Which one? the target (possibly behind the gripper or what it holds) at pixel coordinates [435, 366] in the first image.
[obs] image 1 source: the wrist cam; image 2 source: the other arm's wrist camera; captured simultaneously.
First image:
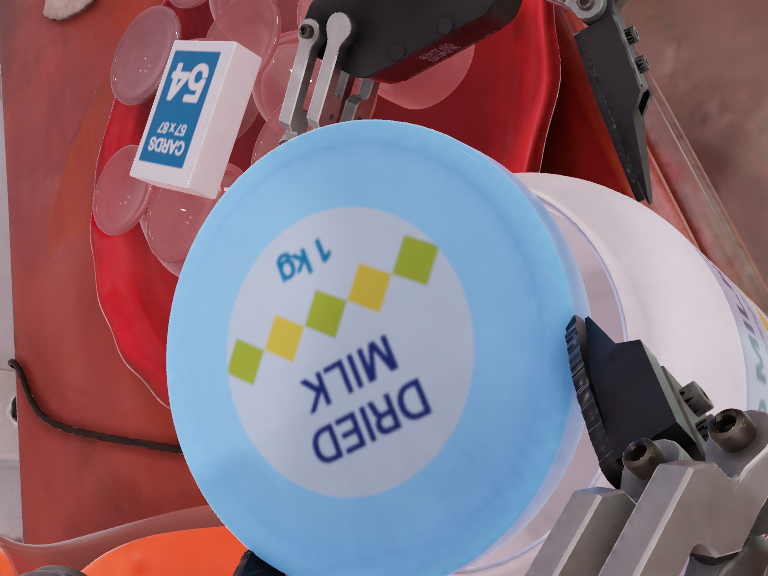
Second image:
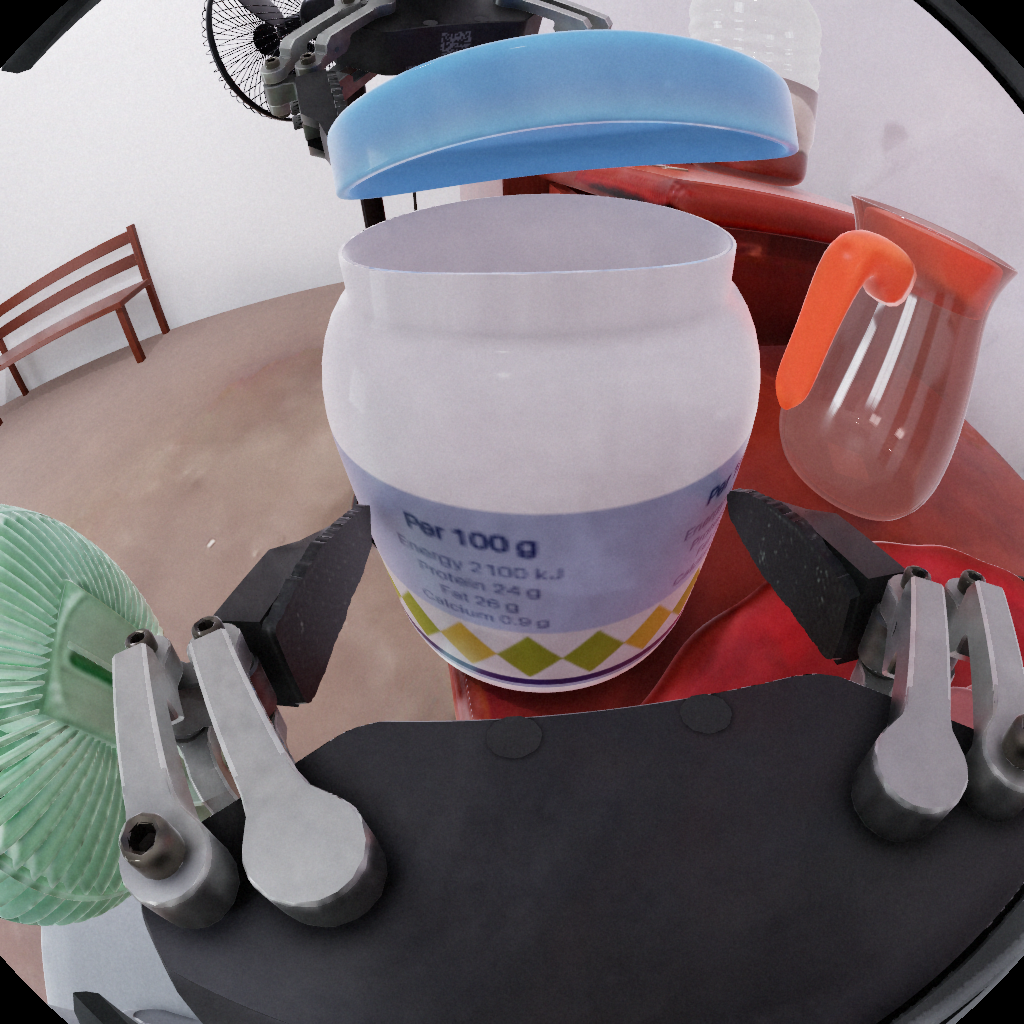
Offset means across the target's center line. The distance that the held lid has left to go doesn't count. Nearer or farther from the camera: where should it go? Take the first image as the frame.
nearer
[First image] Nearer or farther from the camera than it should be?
farther
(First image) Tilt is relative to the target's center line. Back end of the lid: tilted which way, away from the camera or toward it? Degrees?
Toward the camera, 9°
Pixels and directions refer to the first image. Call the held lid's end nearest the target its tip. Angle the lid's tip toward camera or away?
toward
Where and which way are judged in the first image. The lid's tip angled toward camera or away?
away
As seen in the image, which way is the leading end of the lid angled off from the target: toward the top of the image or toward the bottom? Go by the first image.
top
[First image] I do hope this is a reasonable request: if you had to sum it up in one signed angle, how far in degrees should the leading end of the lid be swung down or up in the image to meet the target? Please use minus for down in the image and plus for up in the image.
-6°
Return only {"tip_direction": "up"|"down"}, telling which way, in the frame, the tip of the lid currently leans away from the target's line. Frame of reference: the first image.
{"tip_direction": "up"}
